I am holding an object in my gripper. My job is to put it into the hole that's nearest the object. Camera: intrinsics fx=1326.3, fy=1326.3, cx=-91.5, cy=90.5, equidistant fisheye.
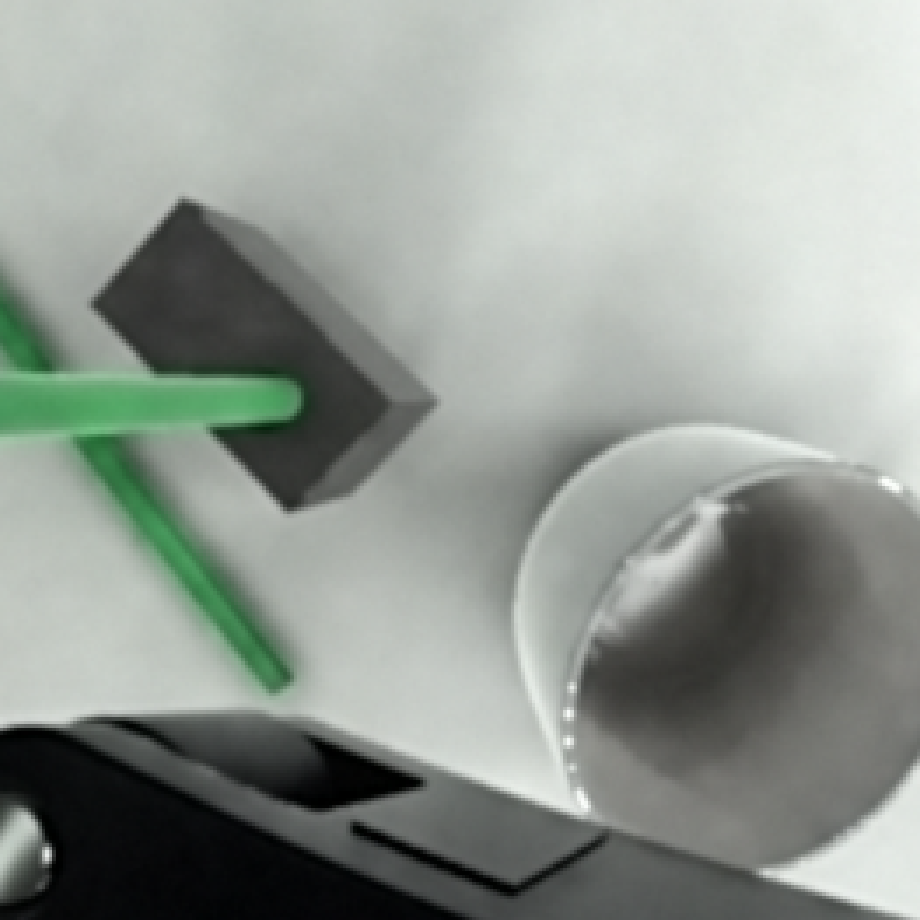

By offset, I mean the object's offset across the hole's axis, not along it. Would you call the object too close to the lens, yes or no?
Yes
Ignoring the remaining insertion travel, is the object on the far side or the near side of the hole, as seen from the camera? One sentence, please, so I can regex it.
It is on the near side.
